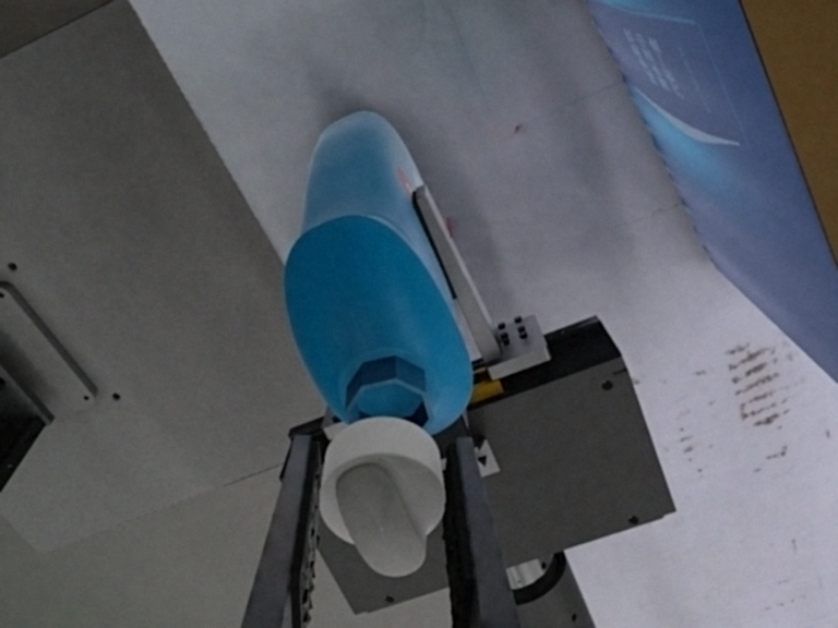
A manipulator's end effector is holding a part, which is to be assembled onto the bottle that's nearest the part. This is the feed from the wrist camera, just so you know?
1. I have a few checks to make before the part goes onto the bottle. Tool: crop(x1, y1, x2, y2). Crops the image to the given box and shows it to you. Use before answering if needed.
crop(270, 320, 500, 550)
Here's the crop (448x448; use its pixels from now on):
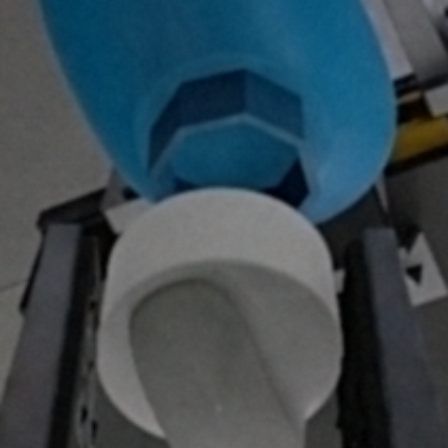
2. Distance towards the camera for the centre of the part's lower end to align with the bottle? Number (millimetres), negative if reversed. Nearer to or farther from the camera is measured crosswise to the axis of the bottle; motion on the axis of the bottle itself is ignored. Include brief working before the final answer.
Leading end at x=220, y=279, bottle at x=234, y=185
Gap along the axis ≈ 19.3 mm
Pushed straight on, it lands at x=220, y=194
Its miss has a component of 8.8 px farther from the camera
Scale that way ≈ 5.28 px/mm
Offset = 8.8 / 5.28 = 1.7 mm
=> 1.7
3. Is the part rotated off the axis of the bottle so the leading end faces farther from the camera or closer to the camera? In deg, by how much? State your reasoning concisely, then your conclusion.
If it were straight, the part would be seen about 41° from end-on
It's seen about 41° from end-on
Its back end leans 41 - 41 = 0°
=> 0°
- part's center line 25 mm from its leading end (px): x=219, y=413
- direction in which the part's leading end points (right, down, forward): [-0.04, -0.48, 0.88]
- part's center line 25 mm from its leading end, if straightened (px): x=221, y=413
